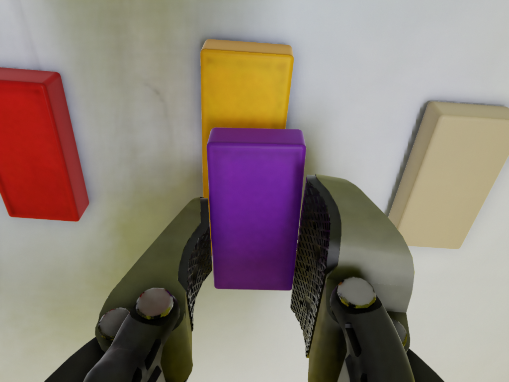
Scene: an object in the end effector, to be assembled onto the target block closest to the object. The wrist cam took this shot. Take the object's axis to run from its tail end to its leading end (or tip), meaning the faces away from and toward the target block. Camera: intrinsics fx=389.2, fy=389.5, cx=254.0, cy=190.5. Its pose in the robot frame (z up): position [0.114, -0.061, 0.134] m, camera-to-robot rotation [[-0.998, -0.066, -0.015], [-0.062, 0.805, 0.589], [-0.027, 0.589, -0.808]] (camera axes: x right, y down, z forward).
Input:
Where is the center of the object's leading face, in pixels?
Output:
(255, 205)
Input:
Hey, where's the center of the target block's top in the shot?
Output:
(241, 174)
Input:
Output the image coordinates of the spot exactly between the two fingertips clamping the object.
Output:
(255, 205)
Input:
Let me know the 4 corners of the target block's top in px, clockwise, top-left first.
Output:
(198, 48), (295, 55), (270, 261), (203, 256)
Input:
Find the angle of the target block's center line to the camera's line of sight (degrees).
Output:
34°
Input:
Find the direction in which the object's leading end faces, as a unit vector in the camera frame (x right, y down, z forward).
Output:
[0.02, -0.53, 0.85]
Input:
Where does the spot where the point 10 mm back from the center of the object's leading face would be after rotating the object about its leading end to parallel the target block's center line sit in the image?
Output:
(254, 223)
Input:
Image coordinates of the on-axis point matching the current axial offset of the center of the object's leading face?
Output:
(239, 192)
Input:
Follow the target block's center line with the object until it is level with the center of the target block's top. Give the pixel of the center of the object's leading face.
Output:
(255, 186)
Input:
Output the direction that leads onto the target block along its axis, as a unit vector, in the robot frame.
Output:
[0.00, 0.00, -1.00]
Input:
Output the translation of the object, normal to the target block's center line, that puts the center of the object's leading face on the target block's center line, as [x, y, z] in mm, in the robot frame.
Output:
[5.9, -5.2, 0.0]
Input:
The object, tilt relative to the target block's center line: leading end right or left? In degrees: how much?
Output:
0°
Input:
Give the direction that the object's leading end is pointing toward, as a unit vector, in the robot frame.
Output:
[0.01, 0.07, -1.00]
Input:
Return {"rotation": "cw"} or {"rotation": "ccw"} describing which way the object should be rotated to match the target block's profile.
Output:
{"rotation": "cw"}
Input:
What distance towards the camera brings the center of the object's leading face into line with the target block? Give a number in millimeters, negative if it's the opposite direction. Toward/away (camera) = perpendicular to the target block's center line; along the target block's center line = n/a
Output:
5
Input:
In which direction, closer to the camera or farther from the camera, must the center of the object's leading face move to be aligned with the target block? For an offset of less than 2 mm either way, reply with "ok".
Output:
closer
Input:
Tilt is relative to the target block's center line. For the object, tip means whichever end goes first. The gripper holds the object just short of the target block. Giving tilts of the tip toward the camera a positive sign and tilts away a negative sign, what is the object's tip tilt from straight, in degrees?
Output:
-4°
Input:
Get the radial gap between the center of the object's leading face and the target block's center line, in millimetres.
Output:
8 mm
